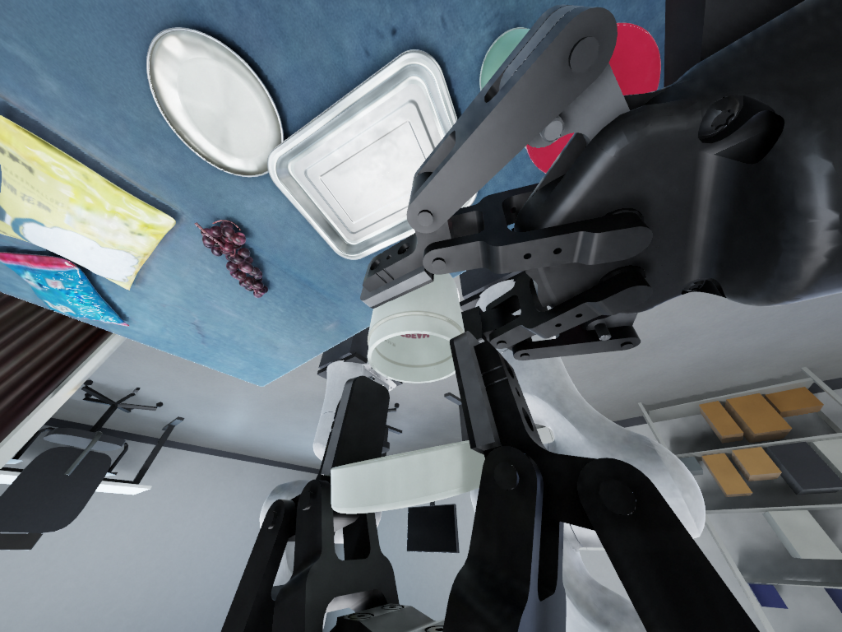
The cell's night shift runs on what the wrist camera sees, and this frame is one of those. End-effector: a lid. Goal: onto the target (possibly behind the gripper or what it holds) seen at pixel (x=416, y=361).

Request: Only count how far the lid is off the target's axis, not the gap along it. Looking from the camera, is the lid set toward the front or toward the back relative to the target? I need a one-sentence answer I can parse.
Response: It is set toward the front.

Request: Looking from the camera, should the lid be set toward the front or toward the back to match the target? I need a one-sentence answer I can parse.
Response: It should be set toward the back.

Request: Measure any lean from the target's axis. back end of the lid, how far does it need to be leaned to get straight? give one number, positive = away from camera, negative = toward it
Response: -14°
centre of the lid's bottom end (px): (414, 451)
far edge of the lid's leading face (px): (412, 451)
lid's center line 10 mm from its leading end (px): (419, 486)
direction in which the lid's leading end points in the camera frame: [-0.17, -0.88, 0.45]
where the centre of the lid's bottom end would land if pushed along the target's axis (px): (416, 351)
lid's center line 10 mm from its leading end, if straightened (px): (414, 487)
